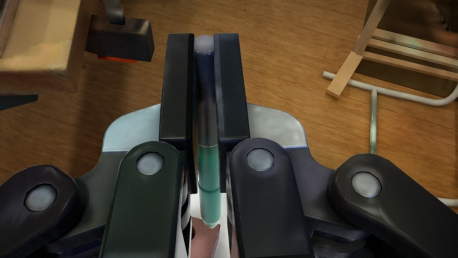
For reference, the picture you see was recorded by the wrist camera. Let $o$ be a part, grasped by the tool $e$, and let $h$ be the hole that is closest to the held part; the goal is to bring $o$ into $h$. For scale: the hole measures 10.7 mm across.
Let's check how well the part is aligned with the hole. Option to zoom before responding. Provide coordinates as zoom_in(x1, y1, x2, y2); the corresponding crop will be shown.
zoom_in(160, 148, 270, 258)
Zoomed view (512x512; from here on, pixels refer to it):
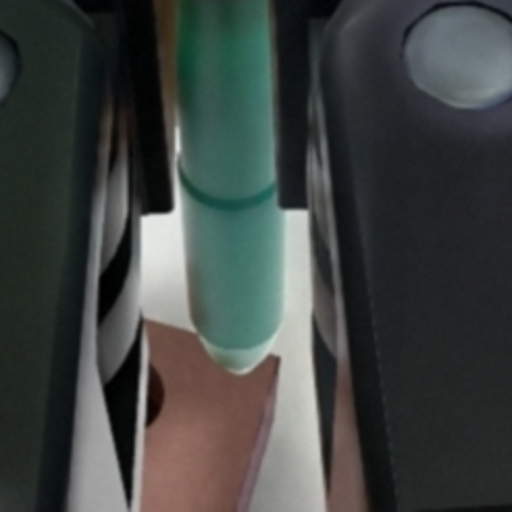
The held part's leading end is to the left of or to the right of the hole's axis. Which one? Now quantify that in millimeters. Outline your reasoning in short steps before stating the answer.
Leading end at (239,361), hole at (122,395)
Gap along the axis ≈ 37.7 mm
Pushed straight in, it lands at (235,455)
Its miss has a component of 109.4 px to the right
Scale that way ≈ 7.92 px/mm
Offset = 109.4 / 7.92 = 13.8 mm
Answer: right, 13.8 mm
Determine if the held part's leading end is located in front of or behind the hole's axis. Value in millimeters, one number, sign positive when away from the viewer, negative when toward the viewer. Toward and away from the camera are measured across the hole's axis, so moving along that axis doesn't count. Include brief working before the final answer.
Leading end at (239,361), hole at (122,395)
Gap along the axis ≈ 37.7 mm
Pushed straight in, it lands at (235,455)
Its miss has a component of 69.2 px toward the viewer
Scale that way ≈ 7.89 px/mm
Offset = 69.2 / 7.89 = 8.8 mm
Answer: -8.8
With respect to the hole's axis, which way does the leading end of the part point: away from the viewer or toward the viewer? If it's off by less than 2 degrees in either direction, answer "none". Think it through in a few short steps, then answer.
Leading end at (239,361)
50 mm back along its center line: (229,113)
If it were straight, that would be at (248,173)
The difference has a component of 63.2 px away from the viewer
At about 10.87 px/mm, that's 63.2 / 10.87 = 5.8 mm
Its top leans asin(5.8 / 50) = 7° that way, so its leading end points toward the viewer
Answer: toward
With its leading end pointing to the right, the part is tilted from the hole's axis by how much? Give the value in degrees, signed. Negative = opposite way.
1
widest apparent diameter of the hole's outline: 85 px
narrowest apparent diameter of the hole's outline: 81 px
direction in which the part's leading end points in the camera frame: [-0.02, 0.62, 0.78]
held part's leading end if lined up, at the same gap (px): (108,292)
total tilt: 7 degrees
